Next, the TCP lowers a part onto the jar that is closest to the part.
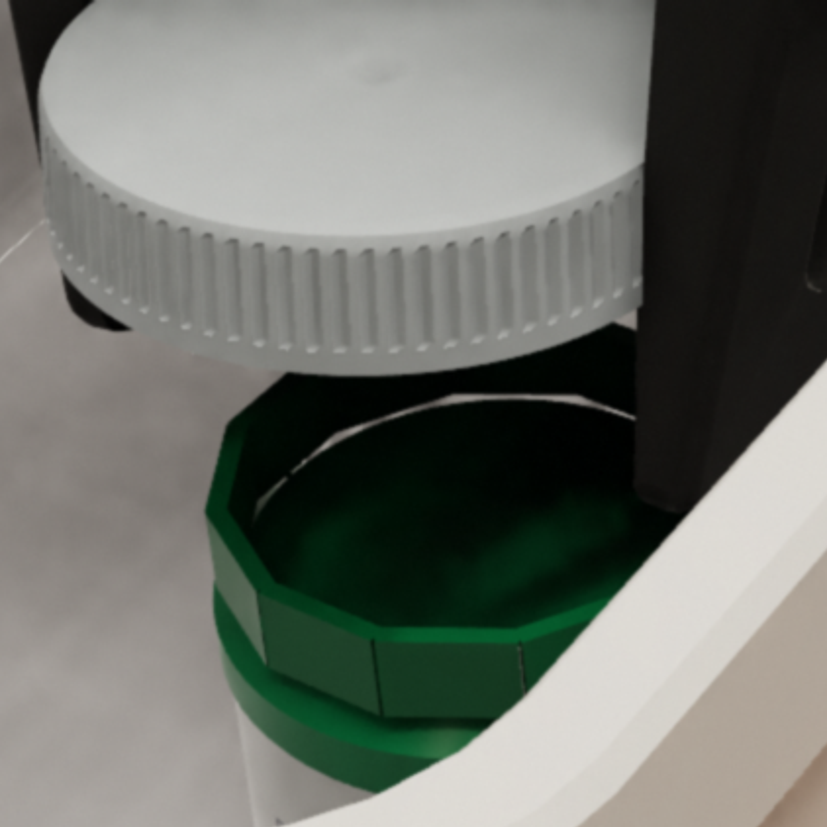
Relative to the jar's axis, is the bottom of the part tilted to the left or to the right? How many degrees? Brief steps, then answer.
Bottom at (380, 200)
10 mm back along its center line: (374, 54)
If it were straight, that would be at (364, 63)
The difference has a component of 10.6 px to the right
At about 16.68 px/mm, that's 10.6 / 16.68 = 0.6 mm
Its top leans asin(0.6 / 10) = 3° that way, so its bottom points to the left
Answer: Left, 3 degrees

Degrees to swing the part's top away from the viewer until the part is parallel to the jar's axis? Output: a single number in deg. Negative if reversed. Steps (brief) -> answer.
If it were straight, the part would be seen about 55° from end-on
It's seen about 60° from end-on
Its top leans 60 - 55 = 5° away from the viewer, so its bottom points toward the viewer
Answer: -5

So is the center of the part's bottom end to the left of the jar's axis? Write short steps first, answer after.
Bottom at (380, 200), jar at (478, 469)
Gap along the axis ≈ 21.4 mm
Pushed straight on, it lands at (413, 474)
Its miss has a component of 65.3 px to the left
Scale that way ≈ 15.66 px/mm
Offset = 65.3 / 15.66 = 4.2 mm
Answer: Yes

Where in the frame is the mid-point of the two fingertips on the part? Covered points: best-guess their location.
(417, 412)

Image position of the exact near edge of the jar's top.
(500, 645)

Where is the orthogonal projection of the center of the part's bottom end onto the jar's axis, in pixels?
(448, 194)
